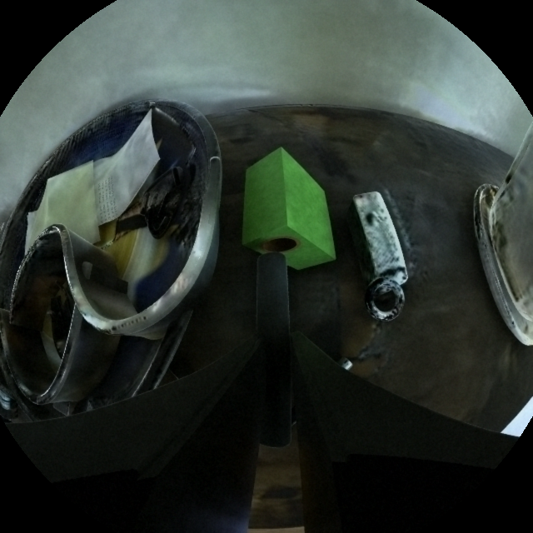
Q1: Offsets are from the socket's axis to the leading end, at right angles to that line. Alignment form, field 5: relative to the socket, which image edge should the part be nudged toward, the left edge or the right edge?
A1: Right edge
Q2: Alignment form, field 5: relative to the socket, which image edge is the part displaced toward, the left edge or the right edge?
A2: Left edge
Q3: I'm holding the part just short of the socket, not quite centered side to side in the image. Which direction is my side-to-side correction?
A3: Rightward.
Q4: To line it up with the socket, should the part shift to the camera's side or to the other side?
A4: the other side
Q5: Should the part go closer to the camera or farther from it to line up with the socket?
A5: Farther
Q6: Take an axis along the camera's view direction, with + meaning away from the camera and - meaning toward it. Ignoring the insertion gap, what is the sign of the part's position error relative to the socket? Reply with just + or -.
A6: -
